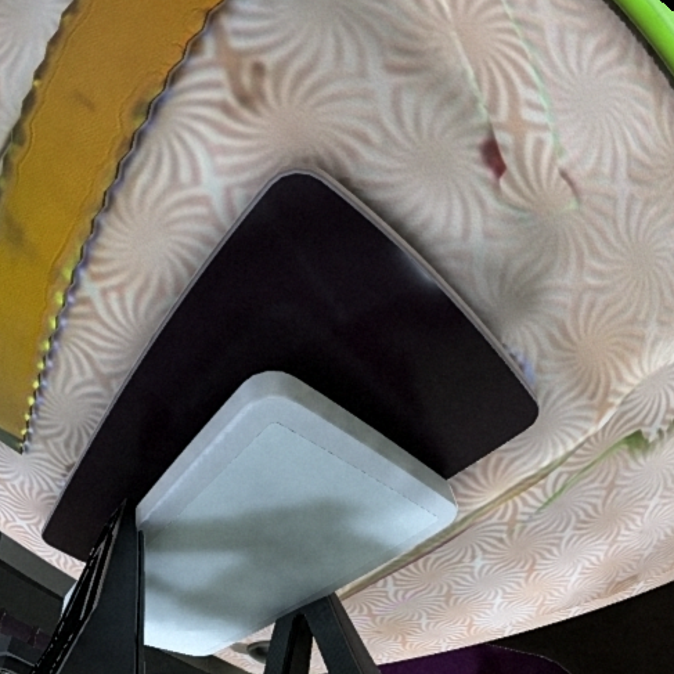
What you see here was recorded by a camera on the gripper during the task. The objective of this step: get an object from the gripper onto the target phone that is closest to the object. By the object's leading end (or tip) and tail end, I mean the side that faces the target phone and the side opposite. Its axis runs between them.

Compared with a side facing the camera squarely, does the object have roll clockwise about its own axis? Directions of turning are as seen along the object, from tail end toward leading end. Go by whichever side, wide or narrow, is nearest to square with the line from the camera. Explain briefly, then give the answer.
Across its leading end, its midline runs from (121, 522) to (301, 585)
Square to the camera, that would run from (115, 555) to (327, 559)
So it's rolled about 33° clockwise
Answer: yes
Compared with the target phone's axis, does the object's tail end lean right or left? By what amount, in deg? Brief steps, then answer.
Leading end at (221, 558)
10 mm back along its center line: (220, 592)
If it were straight, that would be at (214, 591)
The difference has a component of 5.9 px right
At about 3.97 px/mm, that's 5.9 / 3.97 = 1.5 mm
Its tail end leans asin(1.5 / 10) = 9° that way, so its leading end points left
Answer: right, 9 degrees
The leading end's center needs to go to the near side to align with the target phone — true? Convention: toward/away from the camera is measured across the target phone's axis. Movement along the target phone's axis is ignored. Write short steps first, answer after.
Leading end at (221, 558), target phone at (226, 494)
Gap along the axis ≈ 10.1 mm
Pushed straight on, it lands at (227, 528)
Its miss has a component of 32.8 px to the far side
Scale that way ≈ 2.27 px/mm
Offset = 32.8 / 2.27 = 14.4 mm
Answer: yes
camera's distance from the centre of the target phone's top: 11.1 cm
